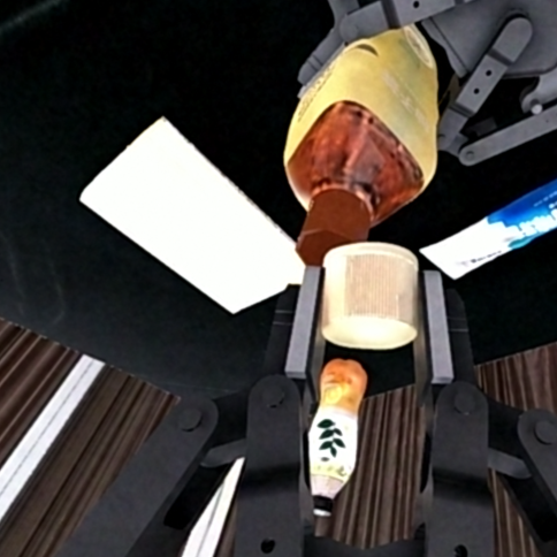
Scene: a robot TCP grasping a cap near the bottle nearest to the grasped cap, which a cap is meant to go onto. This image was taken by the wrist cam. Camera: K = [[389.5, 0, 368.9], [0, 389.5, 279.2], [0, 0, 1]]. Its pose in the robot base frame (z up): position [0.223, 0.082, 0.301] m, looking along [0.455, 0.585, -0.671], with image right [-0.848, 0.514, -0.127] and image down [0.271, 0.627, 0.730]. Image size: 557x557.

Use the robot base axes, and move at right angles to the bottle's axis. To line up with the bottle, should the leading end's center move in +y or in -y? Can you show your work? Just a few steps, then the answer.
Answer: Move right ≈ -14.9 mm, along [-0.73, 0.68, 0.00]
Move away from the camera ≈ 4.8 mm, along [0.68, 0.73, 0.00]
y: -14.9 × 0.68 + 4.8 × 0.73 = -6.6 mm
Answer: -y
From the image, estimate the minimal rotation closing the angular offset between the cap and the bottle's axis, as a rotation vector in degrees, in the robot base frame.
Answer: [16, -4, 0]
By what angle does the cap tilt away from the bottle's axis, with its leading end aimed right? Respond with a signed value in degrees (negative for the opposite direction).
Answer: -8
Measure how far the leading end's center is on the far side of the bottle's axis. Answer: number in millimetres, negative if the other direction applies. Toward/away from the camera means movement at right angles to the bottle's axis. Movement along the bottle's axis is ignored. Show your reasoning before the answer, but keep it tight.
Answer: Leading end at (371, 263), bottle at (328, 253)
Gap along the axis ≈ 4.7 mm
Pushed straight on, it lands at (372, 253)
Its miss has a component of 10.0 px toward the camera
Scale that way ≈ 2.06 px/mm
Offset = 10.0 / 2.06 = 4.9 mm
Answer: -4.9
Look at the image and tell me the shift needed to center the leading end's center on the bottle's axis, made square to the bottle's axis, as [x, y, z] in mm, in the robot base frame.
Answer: [14.2, -6.5, 0.0]
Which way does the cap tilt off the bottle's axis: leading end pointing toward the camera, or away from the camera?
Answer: toward
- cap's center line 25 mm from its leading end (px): (368, 334)
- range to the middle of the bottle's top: 13.7 cm
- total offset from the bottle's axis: 15.7 mm
